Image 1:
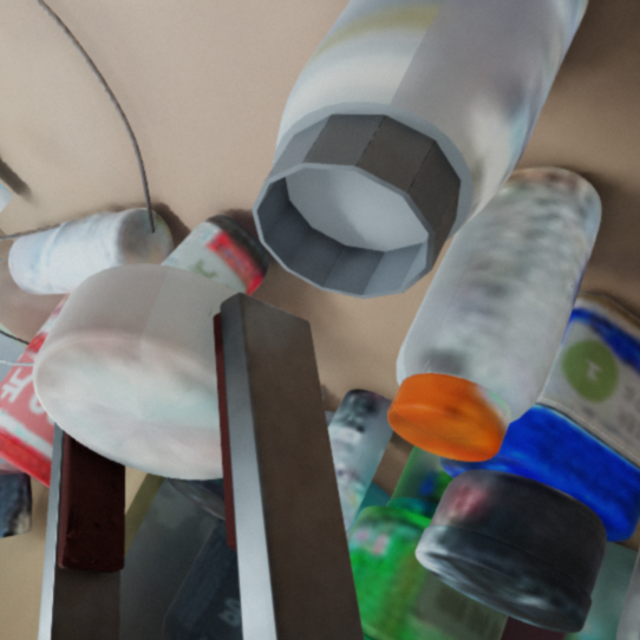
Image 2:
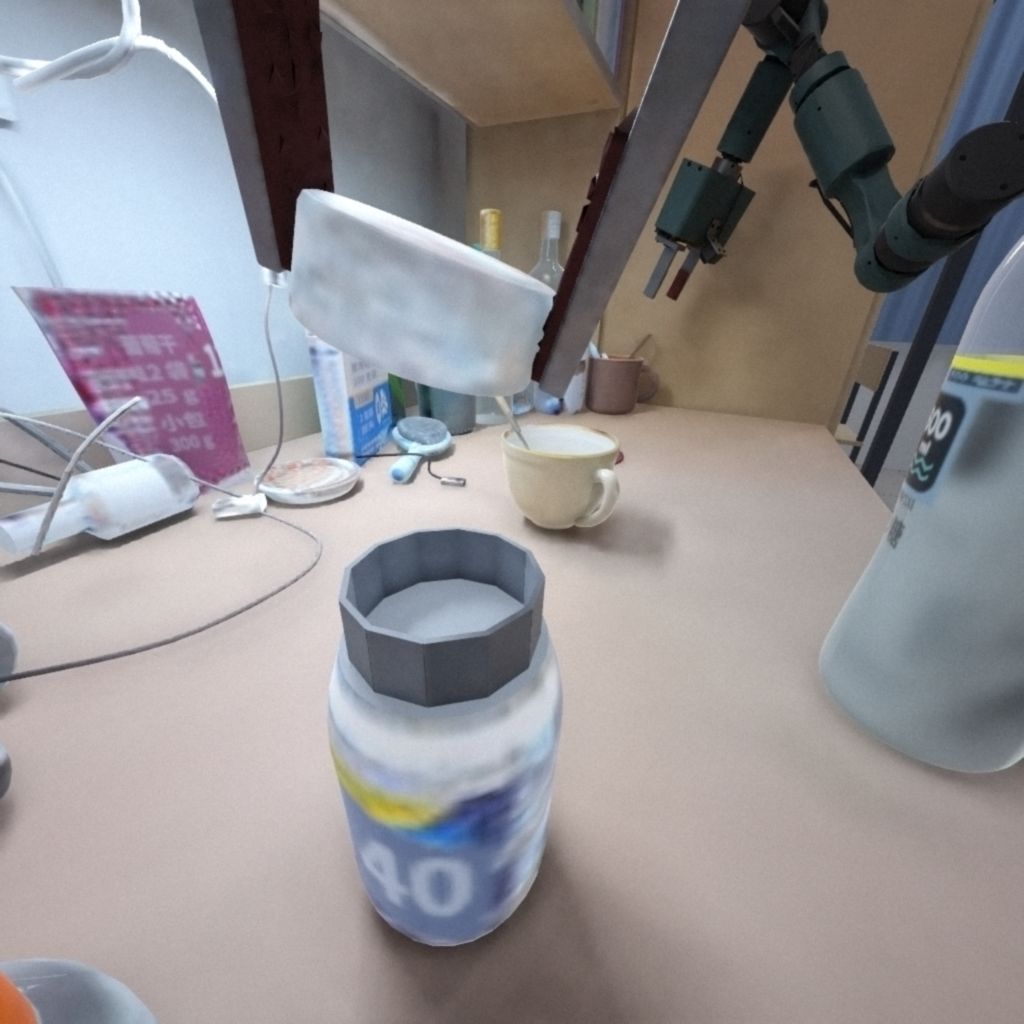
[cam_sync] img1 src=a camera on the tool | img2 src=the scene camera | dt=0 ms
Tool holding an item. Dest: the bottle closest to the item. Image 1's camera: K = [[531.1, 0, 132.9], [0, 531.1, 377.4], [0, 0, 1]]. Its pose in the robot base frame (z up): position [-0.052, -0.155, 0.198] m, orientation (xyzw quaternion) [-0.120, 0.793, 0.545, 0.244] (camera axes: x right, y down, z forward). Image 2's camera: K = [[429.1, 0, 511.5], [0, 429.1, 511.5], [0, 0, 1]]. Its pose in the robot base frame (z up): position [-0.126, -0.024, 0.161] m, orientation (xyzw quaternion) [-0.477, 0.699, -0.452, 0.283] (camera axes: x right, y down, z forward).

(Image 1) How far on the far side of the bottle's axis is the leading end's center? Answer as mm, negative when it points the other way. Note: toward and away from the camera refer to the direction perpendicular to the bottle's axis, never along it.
1.8
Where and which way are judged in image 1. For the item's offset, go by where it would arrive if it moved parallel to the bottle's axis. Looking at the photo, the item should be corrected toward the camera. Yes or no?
Yes
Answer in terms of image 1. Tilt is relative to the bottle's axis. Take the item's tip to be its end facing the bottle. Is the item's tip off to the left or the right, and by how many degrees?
The left, 11°
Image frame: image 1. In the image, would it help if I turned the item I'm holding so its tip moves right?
Yes
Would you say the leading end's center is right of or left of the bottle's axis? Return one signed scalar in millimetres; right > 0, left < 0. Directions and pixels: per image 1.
-20.5
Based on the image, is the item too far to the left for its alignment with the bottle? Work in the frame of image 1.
Yes
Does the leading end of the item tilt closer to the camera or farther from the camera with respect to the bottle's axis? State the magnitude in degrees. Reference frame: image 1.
17° farther
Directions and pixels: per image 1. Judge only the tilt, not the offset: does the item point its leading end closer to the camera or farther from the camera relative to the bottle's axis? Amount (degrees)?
17° farther
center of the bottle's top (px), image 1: (336, 238)
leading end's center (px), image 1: (169, 349)
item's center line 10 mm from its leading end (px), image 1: (157, 383)
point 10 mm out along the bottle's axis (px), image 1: (319, 268)
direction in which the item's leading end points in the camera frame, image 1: [0.30, -0.77, 0.56]
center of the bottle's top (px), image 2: (444, 573)
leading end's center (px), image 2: (419, 343)
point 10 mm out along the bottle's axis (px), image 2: (442, 534)
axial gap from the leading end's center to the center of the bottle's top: 47.1 mm
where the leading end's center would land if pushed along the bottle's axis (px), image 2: (429, 531)
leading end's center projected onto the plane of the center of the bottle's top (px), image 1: (261, 203)
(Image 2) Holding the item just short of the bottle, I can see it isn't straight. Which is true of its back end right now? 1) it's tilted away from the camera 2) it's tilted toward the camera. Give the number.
2
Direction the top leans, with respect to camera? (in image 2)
Toward the camera.
